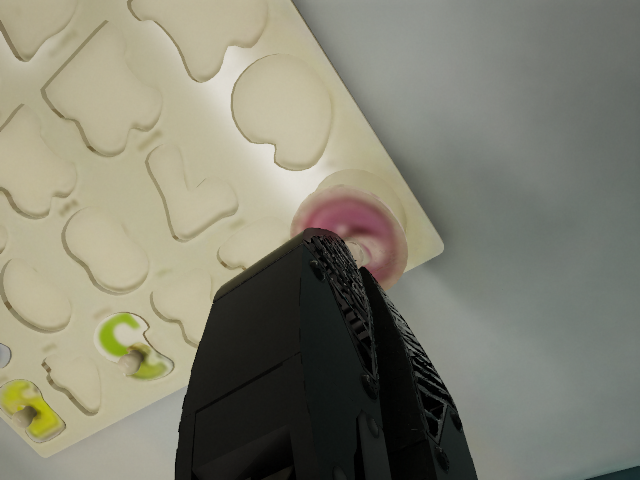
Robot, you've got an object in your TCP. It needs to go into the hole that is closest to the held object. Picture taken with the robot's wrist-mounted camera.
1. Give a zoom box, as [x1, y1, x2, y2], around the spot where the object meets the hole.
[260, 150, 470, 360]
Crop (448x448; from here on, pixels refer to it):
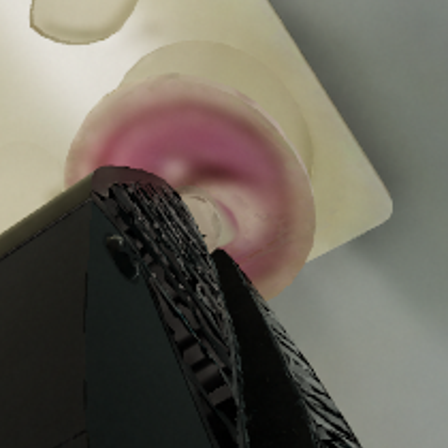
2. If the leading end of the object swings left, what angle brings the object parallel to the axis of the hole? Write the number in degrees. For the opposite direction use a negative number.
-2
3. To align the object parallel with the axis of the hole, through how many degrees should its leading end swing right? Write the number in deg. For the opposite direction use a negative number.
2
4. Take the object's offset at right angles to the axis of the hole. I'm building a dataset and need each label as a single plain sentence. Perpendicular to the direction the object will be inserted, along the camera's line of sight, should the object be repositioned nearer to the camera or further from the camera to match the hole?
It should be repositioned further from the camera.
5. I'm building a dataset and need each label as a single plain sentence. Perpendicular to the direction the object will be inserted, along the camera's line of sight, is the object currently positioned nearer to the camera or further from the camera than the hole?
It is positioned nearer to the camera.
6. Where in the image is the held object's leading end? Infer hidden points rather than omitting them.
(193, 194)
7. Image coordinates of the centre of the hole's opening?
(209, 147)
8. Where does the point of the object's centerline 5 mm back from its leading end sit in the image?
(190, 208)
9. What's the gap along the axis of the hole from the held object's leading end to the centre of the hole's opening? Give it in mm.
35.2 mm
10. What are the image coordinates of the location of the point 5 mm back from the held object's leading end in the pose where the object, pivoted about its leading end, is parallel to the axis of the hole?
(190, 205)
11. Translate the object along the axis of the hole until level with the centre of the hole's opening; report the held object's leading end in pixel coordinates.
(210, 130)
